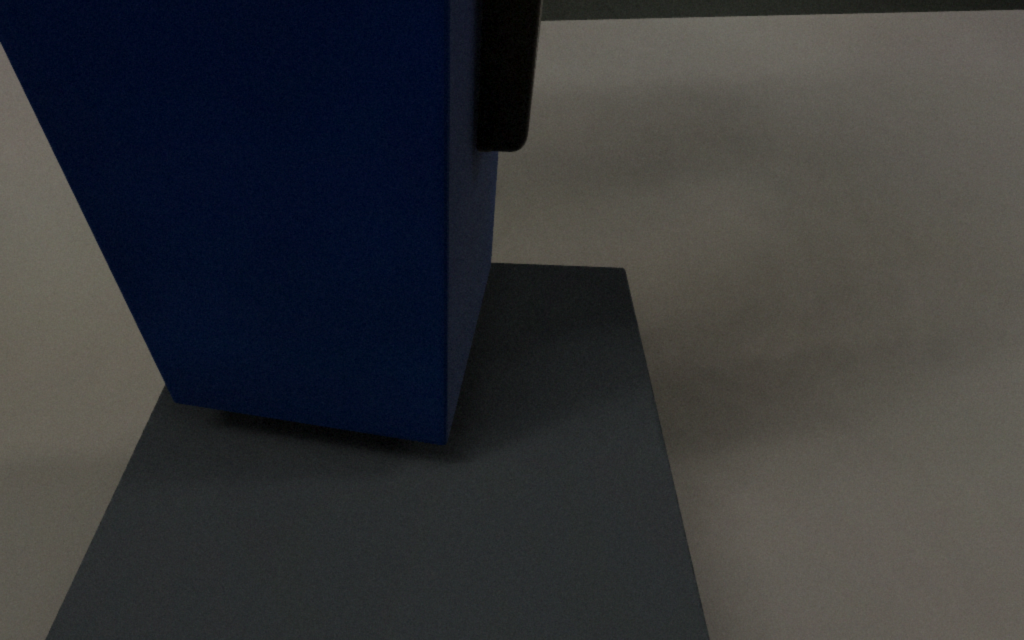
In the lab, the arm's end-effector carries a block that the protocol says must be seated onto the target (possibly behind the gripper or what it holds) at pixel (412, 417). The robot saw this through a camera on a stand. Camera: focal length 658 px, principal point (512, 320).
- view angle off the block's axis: 44 deg
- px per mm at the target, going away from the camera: 4.5
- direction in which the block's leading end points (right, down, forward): [-0.07, 0.70, 0.71]
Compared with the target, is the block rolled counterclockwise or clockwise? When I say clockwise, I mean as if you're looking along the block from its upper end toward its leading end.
clockwise
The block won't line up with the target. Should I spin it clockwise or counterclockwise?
Spin it 9° counterclockwise.
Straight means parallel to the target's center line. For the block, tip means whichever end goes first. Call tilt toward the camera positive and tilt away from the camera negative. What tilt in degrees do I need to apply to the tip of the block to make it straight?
+2°
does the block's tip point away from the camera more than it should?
yes
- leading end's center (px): (351, 325)
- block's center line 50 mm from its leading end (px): (311, 54)
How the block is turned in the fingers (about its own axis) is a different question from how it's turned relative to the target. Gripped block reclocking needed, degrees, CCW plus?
+9°
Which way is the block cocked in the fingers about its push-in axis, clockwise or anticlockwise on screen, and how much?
clockwise, 9°
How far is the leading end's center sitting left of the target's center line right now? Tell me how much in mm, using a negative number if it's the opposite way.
+9
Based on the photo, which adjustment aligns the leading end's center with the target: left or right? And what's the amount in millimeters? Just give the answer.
right, 9 mm
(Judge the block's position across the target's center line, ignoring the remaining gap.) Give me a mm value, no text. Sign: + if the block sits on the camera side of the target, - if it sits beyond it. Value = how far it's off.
-15
